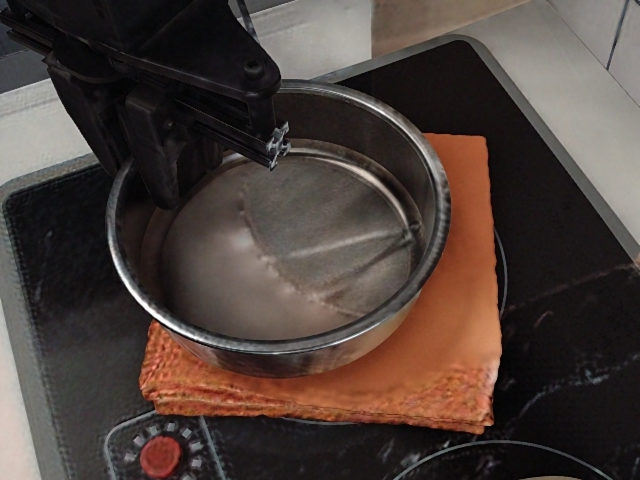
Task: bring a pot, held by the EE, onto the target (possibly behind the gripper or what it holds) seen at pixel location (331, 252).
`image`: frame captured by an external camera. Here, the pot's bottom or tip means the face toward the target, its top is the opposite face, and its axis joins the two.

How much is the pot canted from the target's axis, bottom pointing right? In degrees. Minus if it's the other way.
-1

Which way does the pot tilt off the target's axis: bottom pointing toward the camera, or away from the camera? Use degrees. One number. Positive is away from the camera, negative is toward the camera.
0
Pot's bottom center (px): (284, 256)
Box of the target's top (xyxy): [130, 120, 502, 423]
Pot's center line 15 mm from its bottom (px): (281, 228)
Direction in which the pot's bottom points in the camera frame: [0.04, 0.58, 0.81]
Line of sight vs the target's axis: 34°
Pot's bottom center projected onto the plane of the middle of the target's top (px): (285, 261)
